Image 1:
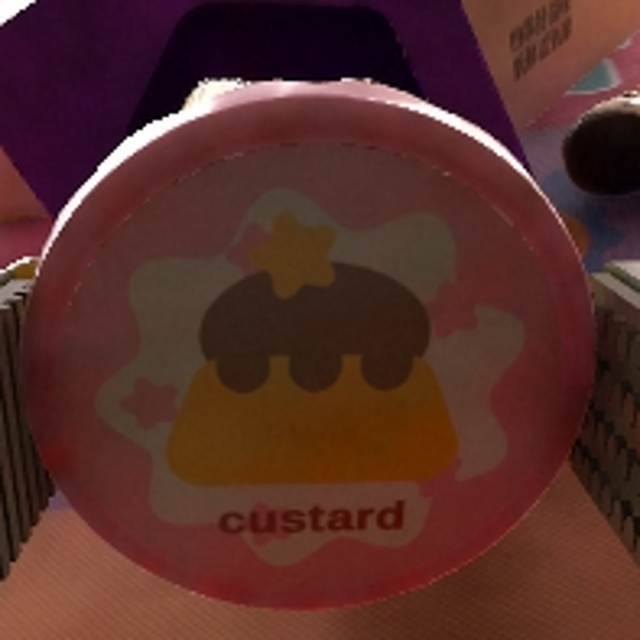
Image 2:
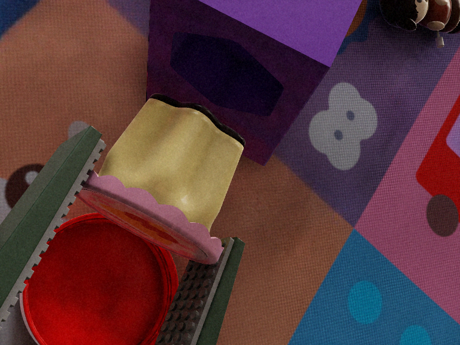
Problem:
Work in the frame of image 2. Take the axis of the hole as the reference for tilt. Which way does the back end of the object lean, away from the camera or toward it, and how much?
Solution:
Away from the camera, 4 degrees.
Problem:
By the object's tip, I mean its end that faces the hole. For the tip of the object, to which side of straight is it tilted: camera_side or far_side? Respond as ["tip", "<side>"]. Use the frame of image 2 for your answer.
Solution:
["tip", "camera_side"]
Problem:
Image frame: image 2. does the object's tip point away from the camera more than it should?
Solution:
no
